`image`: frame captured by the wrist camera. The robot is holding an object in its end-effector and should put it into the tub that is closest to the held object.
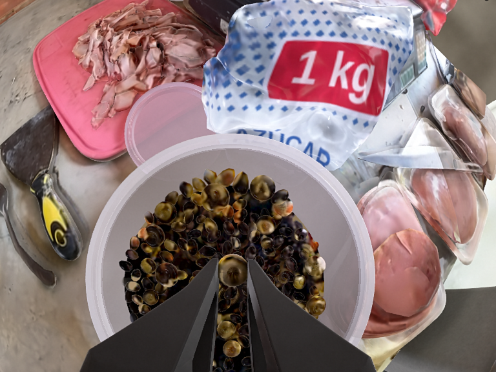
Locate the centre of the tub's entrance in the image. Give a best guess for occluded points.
[236, 279]
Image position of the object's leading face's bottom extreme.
[230, 282]
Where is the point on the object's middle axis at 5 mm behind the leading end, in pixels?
[233, 271]
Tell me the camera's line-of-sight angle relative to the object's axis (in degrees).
23 degrees
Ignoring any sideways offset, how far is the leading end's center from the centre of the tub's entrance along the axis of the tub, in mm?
Hard to tell when looking along the axis: probably 30 to 47 mm. A side view would help.
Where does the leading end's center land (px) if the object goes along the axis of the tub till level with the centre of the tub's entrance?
[227, 268]
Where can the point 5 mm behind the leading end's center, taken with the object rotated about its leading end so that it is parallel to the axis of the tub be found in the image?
[232, 267]
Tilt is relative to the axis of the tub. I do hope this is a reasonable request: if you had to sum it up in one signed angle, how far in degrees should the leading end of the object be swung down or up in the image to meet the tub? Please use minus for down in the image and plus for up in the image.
-21°
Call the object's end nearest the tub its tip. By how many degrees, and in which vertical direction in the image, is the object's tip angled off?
21° up
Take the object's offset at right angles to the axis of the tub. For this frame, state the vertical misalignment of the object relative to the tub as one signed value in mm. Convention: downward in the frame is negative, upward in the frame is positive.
+6.8 mm
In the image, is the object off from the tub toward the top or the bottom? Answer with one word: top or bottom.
top
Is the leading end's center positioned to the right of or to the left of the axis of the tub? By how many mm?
Left, 5.3 mm
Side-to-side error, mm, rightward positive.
-5.3 mm
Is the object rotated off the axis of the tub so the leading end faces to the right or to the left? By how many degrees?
Left, 5 degrees
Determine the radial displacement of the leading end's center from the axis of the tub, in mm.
8.6 mm
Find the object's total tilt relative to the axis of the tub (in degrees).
22 degrees
